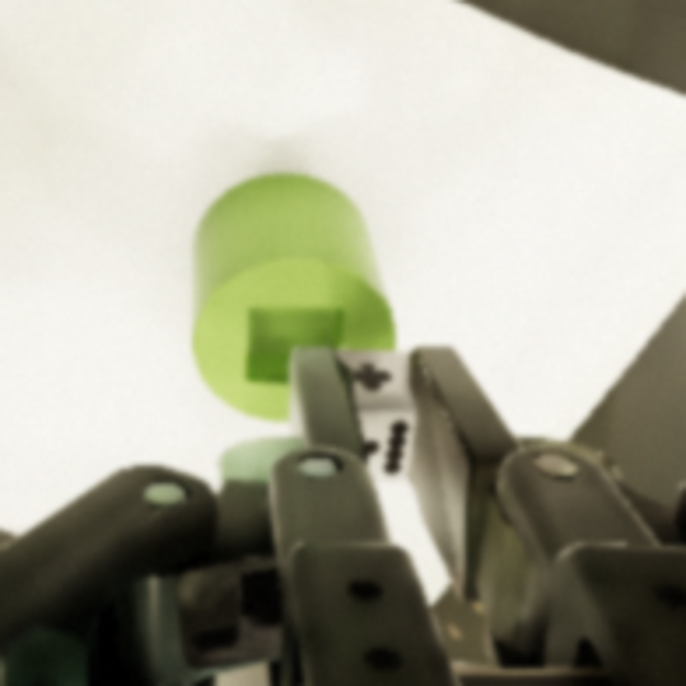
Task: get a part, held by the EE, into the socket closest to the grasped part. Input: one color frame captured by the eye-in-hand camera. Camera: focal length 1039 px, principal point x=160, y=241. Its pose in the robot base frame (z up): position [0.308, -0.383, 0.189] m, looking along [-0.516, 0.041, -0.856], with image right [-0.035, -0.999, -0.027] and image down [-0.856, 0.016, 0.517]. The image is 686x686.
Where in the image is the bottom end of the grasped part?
x=357, y=384
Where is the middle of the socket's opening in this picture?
x=293, y=346
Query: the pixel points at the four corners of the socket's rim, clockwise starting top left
x=249, y=306, x=345, y=308, x=336, y=385, x=244, y=382
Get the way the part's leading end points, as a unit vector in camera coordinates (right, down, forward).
[0.02, -0.51, 0.86]
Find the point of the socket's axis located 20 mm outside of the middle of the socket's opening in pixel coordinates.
x=303, y=418
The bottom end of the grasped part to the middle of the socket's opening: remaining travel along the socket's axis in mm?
14.2 mm
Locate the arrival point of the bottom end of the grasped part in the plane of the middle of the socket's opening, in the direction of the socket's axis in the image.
x=346, y=335
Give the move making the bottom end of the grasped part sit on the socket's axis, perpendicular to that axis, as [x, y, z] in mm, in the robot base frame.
[-2.4, 9.5, 0.0]
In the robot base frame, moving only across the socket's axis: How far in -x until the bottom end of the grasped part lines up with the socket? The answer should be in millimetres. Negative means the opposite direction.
+2.4
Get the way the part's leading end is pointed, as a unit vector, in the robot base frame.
[-0.01, 0.01, -1.00]
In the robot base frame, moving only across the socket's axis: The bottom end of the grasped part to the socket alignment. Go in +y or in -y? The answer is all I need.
+y
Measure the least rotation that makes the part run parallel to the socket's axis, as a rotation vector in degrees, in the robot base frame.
[-1, 0, 0]
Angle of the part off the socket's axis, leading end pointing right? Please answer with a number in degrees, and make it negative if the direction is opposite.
-1
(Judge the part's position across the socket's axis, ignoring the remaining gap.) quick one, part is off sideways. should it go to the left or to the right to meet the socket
to the left
